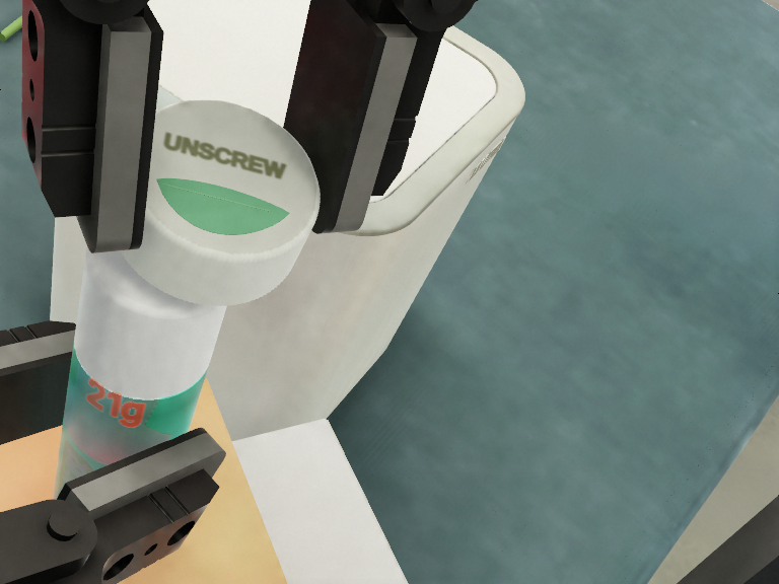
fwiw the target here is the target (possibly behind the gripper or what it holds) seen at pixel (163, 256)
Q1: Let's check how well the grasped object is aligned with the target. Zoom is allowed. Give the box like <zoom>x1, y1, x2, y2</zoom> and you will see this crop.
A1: <zoom>40, 0, 450, 410</zoom>
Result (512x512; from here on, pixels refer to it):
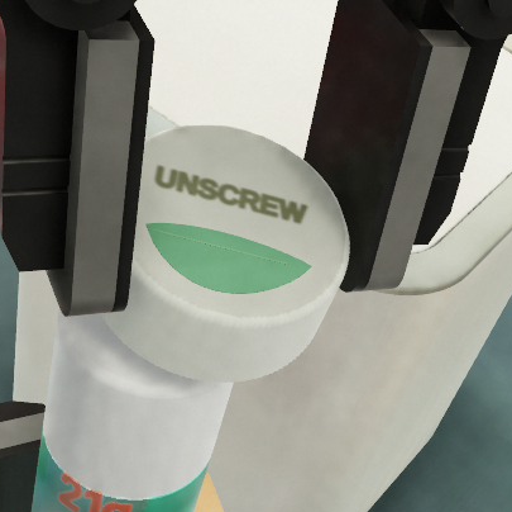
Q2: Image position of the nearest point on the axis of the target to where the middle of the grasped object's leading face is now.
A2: [160, 294]
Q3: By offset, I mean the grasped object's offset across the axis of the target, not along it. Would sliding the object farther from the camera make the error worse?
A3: Yes
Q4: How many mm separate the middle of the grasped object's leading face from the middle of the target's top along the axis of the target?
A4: 5.0 mm
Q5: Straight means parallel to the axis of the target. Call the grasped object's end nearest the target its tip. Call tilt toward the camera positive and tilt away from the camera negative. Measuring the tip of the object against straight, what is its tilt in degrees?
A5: -9°
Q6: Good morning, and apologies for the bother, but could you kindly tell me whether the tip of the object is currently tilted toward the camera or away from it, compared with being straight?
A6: Away
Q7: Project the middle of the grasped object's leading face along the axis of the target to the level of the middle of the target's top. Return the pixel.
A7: [202, 305]
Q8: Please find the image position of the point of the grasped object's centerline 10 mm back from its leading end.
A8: [226, 235]
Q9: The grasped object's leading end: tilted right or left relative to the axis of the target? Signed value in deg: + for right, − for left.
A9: -5
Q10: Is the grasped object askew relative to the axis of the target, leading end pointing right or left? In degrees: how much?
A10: left, 5 degrees
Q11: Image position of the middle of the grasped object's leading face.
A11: [208, 279]
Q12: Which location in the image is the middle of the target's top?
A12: [154, 320]
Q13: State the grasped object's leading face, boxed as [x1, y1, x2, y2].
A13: [86, 184, 322, 383]
